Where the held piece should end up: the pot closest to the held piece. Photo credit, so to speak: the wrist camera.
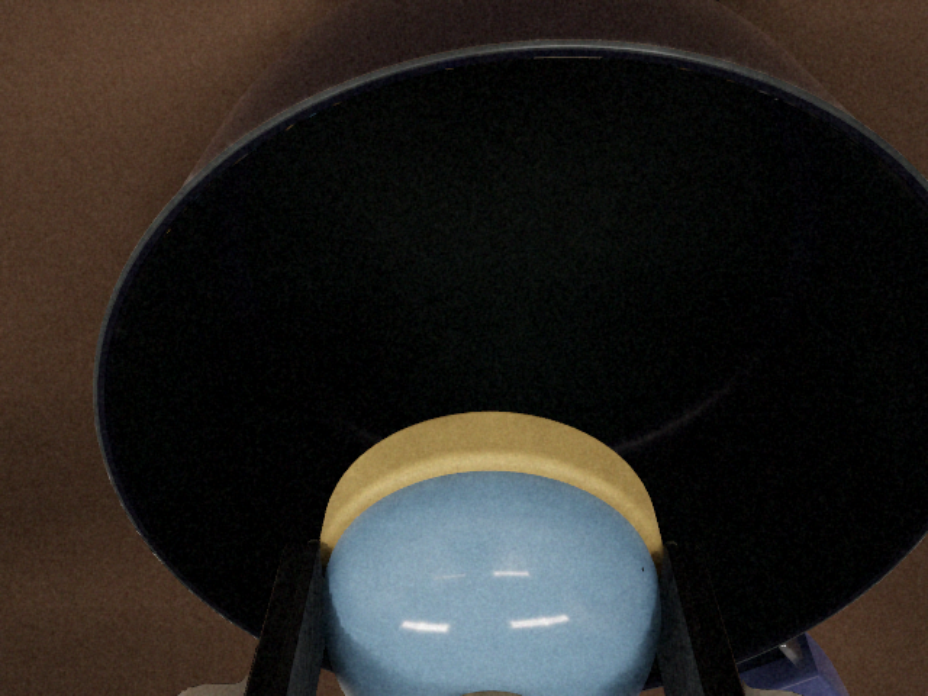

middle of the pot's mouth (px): [535, 477]
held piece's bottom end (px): [489, 540]
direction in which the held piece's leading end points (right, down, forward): [0.02, -0.54, 0.84]
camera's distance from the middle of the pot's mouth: 16.3 cm
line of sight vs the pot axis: 47°
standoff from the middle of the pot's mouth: 8.3 mm
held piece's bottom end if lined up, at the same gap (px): [538, 509]
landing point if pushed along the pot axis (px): [488, 508]
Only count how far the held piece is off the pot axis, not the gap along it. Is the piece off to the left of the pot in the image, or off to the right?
It's off to the left.
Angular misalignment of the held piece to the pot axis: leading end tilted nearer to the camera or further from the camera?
further
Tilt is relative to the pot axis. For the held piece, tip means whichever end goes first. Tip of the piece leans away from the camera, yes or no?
Yes
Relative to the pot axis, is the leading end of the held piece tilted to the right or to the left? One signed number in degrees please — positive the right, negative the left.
0
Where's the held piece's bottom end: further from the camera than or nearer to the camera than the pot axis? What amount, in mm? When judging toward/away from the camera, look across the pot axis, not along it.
further, 8.4 mm
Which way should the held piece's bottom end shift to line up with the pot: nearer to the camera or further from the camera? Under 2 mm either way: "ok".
nearer
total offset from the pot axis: 13.0 mm
